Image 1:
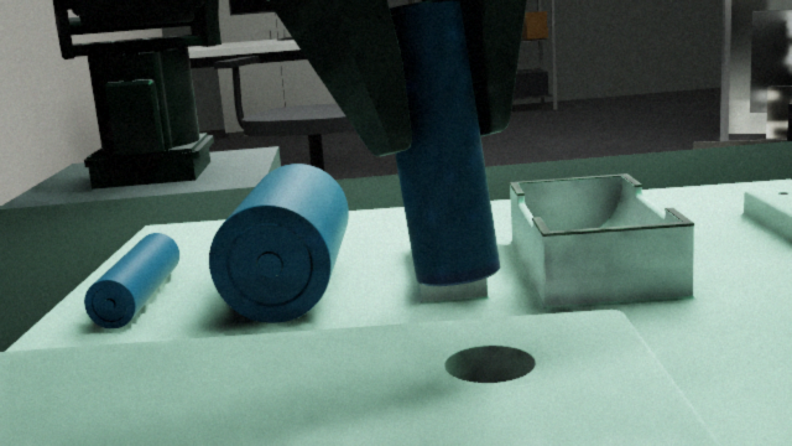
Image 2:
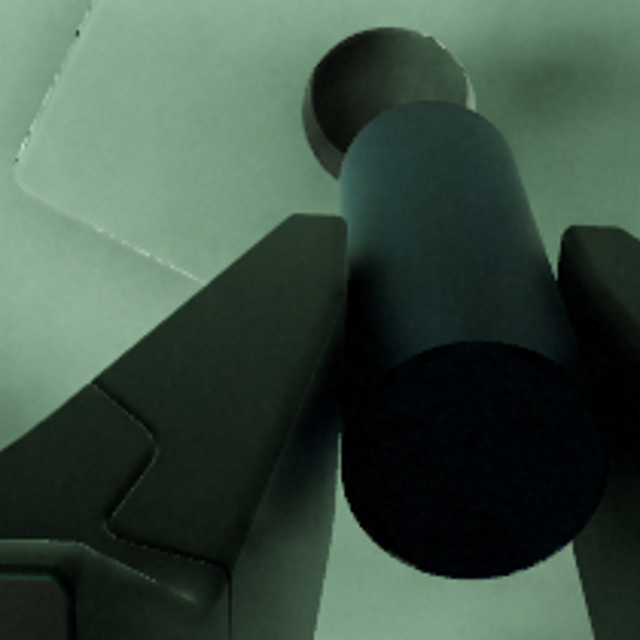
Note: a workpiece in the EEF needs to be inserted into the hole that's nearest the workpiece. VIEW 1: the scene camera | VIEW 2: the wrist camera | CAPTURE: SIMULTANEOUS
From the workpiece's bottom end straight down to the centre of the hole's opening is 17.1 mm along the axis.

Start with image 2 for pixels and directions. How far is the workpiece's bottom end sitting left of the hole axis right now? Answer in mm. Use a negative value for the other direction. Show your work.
Leading end at (428, 184), hole at (389, 112)
Gap along the axis ≈ 17.1 mm
Pushed straight in, it lands at (424, 148)
Its miss has a component of 36.0 px right
Scale that way ≈ 10.14 px/mm
Offset = 36.0 / 10.14 = 3.6 mm
Final answer: -3.6

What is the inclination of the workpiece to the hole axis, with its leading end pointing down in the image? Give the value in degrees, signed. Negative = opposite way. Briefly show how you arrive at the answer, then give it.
Leading end at (428, 184)
30 mm back along its center line: (452, 328)
If it were straight, that would be at (437, 273)
The difference has a component of 55.8 px down in the image
At about 13.92 px/mm, that's 55.8 / 13.92 = 4.0 mm
Its back end leans asin(4.0 / 30) = 8° that way, so its leading end points up in the image
Final answer: -8

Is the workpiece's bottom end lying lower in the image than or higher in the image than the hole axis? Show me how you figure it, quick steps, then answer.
Leading end at (428, 184), hole at (389, 112)
Gap along the axis ≈ 17.1 mm
Pushed straight in, it lands at (424, 148)
Its miss has a component of 35.4 px down in the image
Scale that way ≈ 9.98 px/mm
Offset = 35.4 / 9.98 = 3.5 mm
Final answer: Lower

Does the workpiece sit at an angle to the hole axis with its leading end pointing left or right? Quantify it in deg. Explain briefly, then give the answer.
Leading end at (428, 184)
30 mm back along its center line: (452, 328)
If it were straight, that would be at (437, 273)
The difference has a component of 16.0 px right
At about 14.44 px/mm, that's 16.0 / 14.44 = 1.1 mm
Its back end leans asin(1.1 / 30) = 2° that way, so its leading end points left
Final answer: Left, 2°
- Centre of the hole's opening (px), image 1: (489, 363)
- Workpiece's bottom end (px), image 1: (458, 275)
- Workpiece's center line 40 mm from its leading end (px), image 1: (423, 58)
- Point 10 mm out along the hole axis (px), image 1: (487, 312)
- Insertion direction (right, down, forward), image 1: [0.07, 0.97, 0.25]
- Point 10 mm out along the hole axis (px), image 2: (388, 130)
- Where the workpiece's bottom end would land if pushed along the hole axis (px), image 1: (463, 361)
